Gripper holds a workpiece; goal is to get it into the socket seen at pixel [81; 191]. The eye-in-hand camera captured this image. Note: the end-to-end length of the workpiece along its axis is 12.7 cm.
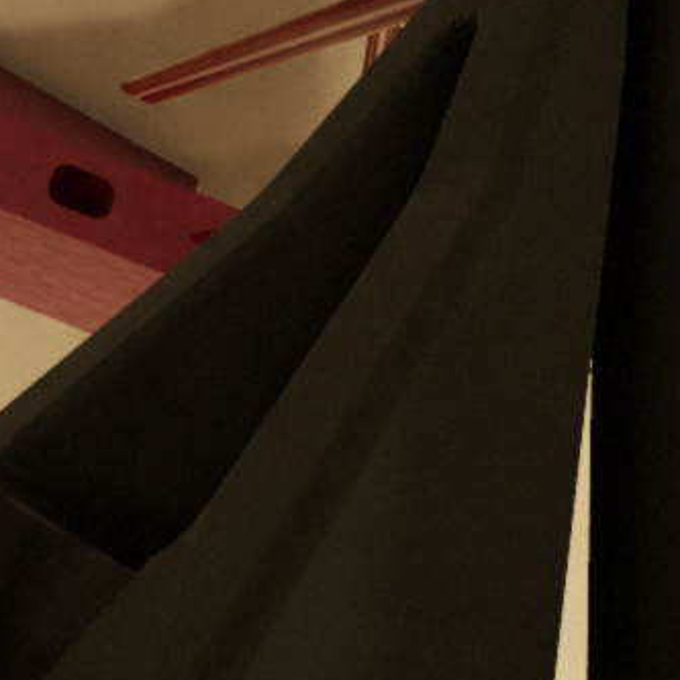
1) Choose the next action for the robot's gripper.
Tilt the workpiece's tail end 3° to the left and 8° toward the top of the picture, pivoting on its leading end. Shift the workpiece 0.24 cm to the left and 0.95 cm toward the bottom of the picture. Then push it straight in.
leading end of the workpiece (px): (138, 92)
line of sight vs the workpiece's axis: 21°
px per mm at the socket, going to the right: 6.1
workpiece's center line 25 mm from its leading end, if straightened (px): (192, 42)
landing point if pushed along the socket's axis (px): (97, 130)
